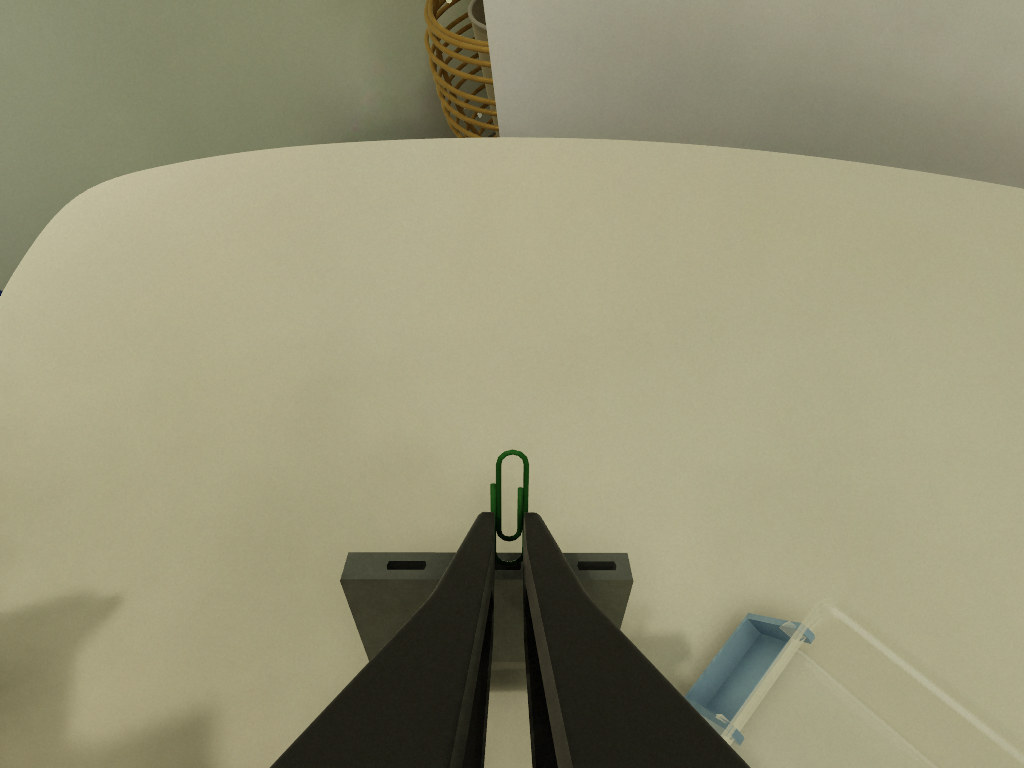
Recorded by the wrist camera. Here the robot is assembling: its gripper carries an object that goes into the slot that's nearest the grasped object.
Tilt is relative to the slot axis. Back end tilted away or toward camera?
away
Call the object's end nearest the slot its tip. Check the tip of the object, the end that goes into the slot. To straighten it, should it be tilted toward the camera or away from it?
Away from it
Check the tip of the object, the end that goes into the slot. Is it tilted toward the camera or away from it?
Toward the camera
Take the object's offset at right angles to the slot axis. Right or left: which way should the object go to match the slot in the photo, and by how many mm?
Left, 1.7 mm
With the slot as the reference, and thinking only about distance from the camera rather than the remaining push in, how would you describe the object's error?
Closer to the camera than the target
